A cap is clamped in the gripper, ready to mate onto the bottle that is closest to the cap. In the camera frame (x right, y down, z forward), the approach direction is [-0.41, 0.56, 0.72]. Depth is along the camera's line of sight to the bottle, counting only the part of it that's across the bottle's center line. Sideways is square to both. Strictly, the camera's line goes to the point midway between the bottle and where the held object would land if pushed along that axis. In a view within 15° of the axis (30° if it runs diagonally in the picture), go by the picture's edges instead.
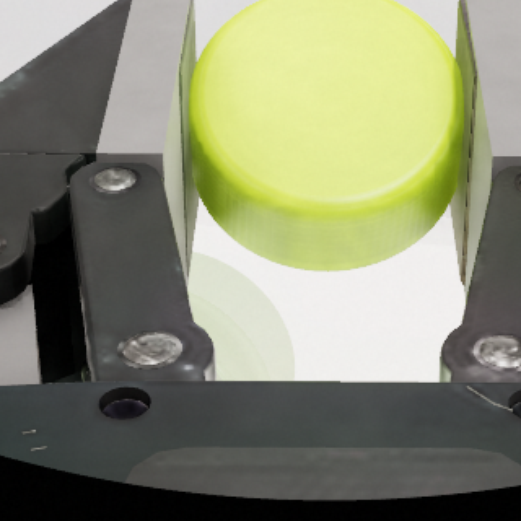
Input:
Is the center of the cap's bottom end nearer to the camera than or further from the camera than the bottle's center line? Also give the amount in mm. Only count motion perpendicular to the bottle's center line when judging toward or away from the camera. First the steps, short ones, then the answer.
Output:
Bottom at [326, 151], bottle at [191, 345]
Gap along the axis ≈ 21.4 mm
Pushed straight on, it lands at [254, 252]
Its miss has a component of 111.3 px further from the camera
Scale that way ≈ 6.8 px/mm
Offset = 111.3 / 6.8 = 16.4 mm
Answer: 16.4 mm further

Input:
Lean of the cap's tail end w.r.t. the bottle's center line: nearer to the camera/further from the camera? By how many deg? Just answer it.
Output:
17 degrees nearer

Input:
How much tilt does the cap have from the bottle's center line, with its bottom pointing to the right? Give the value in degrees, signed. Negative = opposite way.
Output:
+17

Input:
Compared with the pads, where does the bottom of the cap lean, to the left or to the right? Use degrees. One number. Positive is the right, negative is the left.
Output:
0

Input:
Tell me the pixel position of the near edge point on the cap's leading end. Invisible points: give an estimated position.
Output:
[264, 259]

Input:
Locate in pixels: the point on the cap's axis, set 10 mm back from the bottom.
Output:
[327, 102]

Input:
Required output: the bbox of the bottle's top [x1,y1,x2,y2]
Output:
[83, 248, 294, 449]

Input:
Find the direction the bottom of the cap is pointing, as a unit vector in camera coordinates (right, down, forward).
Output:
[-0.02, 0.52, 0.86]

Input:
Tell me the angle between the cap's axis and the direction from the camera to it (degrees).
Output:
32

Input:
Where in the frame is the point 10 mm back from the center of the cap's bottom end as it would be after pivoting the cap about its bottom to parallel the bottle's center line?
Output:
[364, 98]
